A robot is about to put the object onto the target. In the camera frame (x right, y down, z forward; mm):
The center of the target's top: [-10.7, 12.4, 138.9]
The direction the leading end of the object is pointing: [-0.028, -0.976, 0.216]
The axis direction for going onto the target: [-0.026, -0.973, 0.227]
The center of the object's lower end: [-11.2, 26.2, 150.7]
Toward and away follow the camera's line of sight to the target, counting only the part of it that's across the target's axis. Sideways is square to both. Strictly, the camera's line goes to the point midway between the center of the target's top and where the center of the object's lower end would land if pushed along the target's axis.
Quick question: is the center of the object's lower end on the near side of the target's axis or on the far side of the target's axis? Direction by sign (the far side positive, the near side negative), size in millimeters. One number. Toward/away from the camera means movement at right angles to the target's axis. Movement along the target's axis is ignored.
15
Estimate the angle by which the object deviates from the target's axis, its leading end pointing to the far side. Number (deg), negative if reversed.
-1
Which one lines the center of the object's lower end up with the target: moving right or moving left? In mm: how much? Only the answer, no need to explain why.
0 mm
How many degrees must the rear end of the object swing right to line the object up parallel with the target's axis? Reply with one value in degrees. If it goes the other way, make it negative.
0
